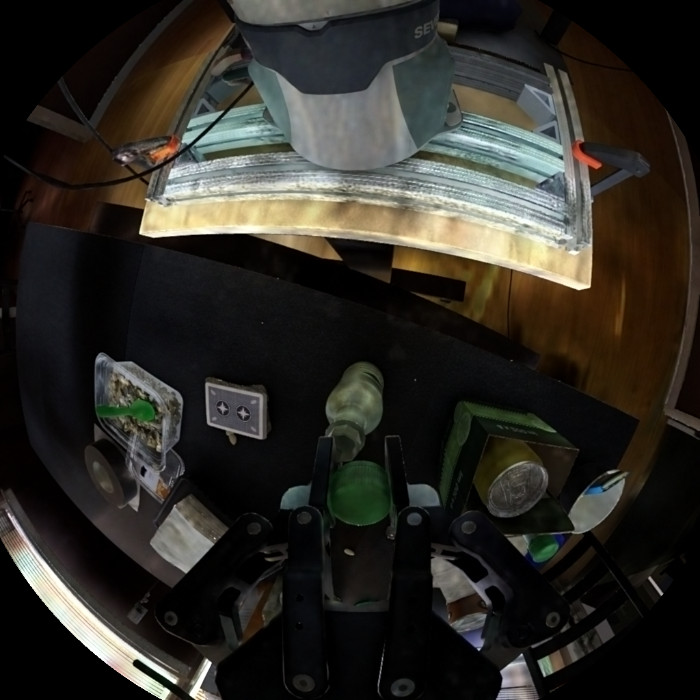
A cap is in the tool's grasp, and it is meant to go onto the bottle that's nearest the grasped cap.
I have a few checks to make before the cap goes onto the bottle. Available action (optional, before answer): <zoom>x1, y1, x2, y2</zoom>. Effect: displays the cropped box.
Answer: <zoom>300, 370, 450, 520</zoom>
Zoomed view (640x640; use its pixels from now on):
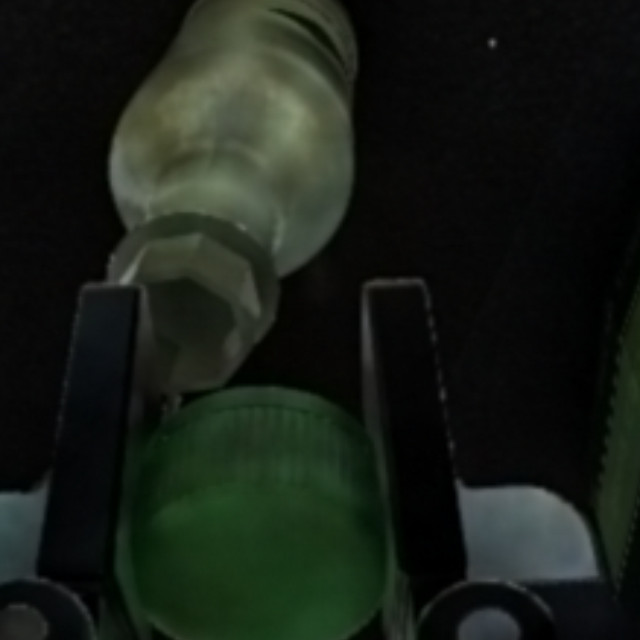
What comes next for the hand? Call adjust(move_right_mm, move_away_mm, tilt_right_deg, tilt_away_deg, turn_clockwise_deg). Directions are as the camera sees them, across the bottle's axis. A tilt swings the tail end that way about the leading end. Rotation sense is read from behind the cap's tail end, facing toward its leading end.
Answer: adjust(-14.3, 7.3, -4, -1, 0)
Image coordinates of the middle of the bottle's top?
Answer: [177, 332]
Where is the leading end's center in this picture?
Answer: [261, 483]
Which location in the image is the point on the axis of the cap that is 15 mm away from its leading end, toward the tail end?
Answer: [257, 575]
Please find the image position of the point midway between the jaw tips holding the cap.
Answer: [257, 336]
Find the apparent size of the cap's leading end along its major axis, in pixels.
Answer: 244 px
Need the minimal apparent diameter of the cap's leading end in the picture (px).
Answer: 184 px
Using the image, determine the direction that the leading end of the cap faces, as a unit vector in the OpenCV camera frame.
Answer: [0.06, -0.18, 0.98]
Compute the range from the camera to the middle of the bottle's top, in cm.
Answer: 16.8 cm
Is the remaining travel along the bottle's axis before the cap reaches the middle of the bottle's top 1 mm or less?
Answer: No
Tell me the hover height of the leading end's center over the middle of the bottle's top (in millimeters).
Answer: 41.2 mm
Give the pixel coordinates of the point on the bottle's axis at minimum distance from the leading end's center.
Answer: [120, 503]
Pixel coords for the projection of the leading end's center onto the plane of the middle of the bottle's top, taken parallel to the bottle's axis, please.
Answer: [288, 311]
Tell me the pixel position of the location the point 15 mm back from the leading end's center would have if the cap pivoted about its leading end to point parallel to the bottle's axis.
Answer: [247, 570]
